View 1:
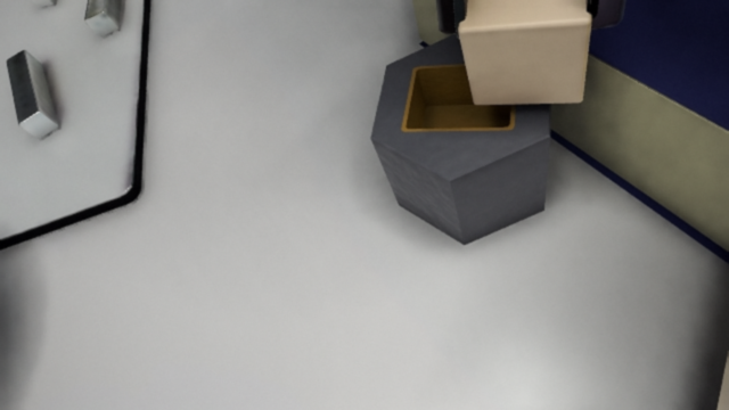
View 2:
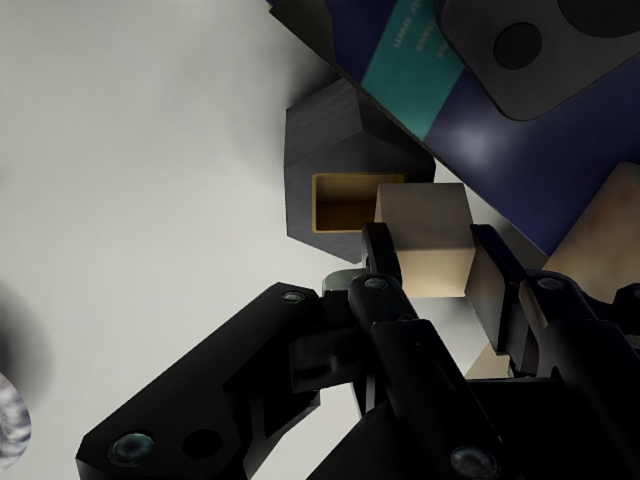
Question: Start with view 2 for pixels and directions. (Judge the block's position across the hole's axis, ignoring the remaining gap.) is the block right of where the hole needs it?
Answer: yes
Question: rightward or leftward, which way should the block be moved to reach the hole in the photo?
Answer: leftward
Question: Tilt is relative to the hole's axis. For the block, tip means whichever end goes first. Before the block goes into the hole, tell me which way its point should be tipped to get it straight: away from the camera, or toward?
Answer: Away
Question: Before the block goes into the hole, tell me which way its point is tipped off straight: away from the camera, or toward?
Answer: Toward
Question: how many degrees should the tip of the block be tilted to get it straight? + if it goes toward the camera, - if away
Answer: -6°
